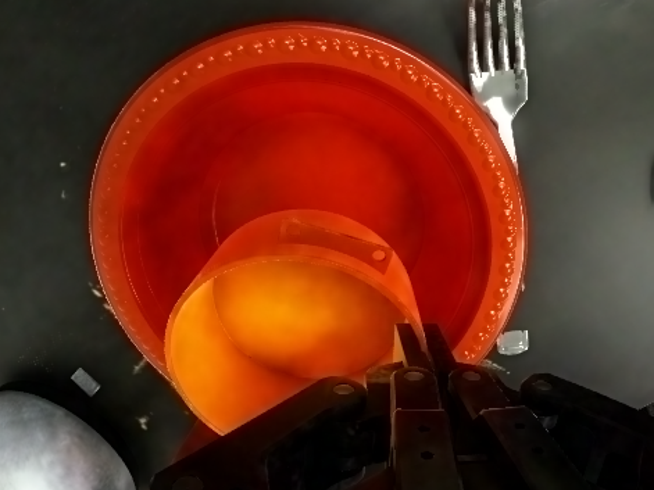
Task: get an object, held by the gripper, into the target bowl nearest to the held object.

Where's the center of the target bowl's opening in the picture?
(292, 253)
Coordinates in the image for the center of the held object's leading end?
(308, 301)
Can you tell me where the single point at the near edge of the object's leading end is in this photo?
(337, 213)
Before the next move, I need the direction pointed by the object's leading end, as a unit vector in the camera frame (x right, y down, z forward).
[0.11, -0.57, 0.81]
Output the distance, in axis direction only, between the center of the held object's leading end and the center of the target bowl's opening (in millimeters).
5 mm
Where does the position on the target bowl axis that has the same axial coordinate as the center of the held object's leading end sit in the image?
(290, 259)
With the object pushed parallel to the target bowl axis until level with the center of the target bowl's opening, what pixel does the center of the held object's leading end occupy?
(310, 295)
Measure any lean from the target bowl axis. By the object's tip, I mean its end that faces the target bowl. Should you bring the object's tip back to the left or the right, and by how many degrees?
The right, 2°
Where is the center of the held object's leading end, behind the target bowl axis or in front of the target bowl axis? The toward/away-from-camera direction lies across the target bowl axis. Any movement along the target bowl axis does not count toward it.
behind
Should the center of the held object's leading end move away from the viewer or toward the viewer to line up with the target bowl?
toward
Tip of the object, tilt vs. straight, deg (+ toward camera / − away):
4°
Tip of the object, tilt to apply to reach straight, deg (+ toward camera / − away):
-4°
